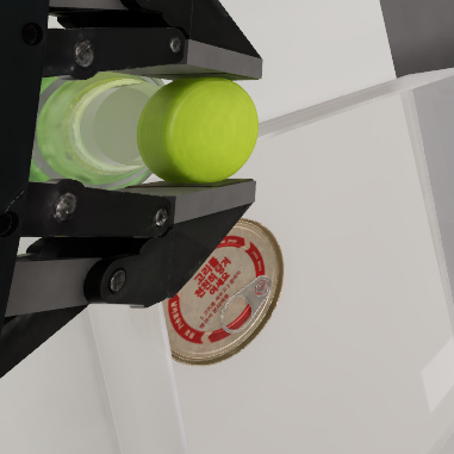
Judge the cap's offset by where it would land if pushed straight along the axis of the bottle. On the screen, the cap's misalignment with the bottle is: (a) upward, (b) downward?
(b) downward

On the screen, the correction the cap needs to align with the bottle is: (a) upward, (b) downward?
(a) upward

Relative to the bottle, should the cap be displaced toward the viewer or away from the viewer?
Toward the viewer

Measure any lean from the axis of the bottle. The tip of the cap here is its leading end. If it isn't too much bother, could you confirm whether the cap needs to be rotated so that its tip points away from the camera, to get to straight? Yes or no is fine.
Yes

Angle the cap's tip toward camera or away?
away
